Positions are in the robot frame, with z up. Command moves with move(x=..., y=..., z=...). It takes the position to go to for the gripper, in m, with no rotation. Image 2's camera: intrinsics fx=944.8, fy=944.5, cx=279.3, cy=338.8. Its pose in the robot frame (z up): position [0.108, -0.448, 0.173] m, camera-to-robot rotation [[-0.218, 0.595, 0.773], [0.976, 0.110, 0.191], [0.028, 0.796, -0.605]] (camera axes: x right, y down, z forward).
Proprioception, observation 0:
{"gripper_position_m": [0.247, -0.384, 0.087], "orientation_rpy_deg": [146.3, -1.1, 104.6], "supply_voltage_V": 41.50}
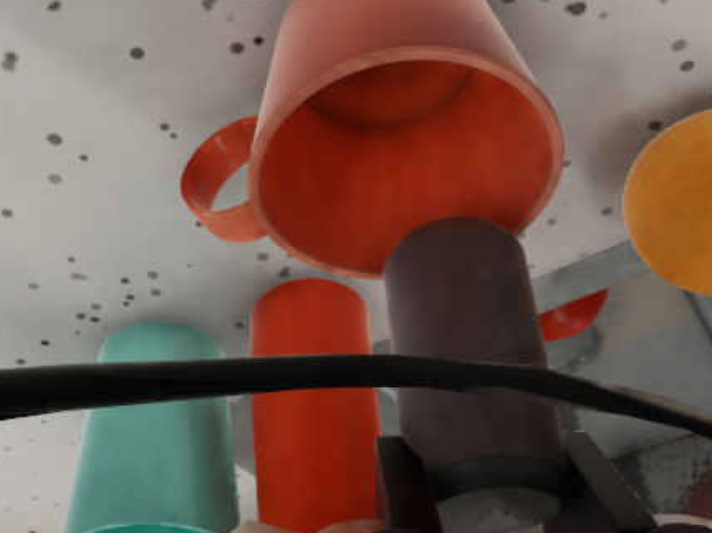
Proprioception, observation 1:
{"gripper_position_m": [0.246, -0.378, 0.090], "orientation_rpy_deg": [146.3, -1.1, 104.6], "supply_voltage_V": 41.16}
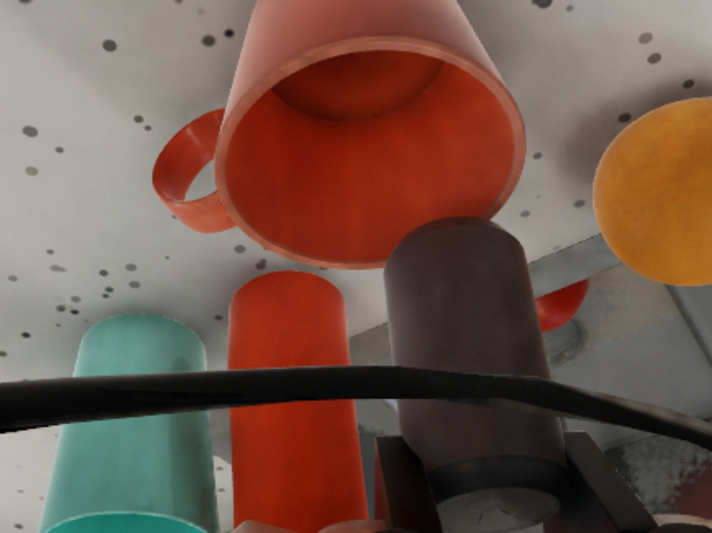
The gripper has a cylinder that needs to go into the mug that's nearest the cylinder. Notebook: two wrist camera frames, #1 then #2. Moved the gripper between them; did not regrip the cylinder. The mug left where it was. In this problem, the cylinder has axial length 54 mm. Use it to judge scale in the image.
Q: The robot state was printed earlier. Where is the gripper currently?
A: [0.246, -0.378, 0.090]
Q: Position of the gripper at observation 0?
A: [0.247, -0.384, 0.087]
